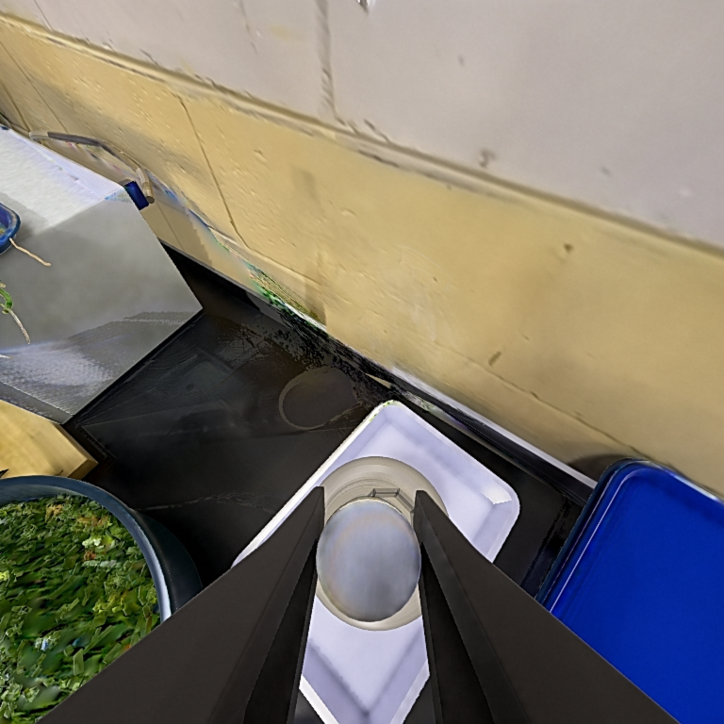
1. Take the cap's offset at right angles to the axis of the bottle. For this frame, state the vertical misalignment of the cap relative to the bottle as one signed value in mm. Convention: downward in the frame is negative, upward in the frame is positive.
-8.9 mm

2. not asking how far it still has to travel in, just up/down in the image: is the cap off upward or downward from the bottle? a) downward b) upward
a

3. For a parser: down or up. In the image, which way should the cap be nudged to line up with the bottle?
up

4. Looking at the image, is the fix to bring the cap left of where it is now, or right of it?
The fix is to bring it right.

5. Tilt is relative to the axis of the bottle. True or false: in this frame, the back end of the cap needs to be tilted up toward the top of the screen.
True
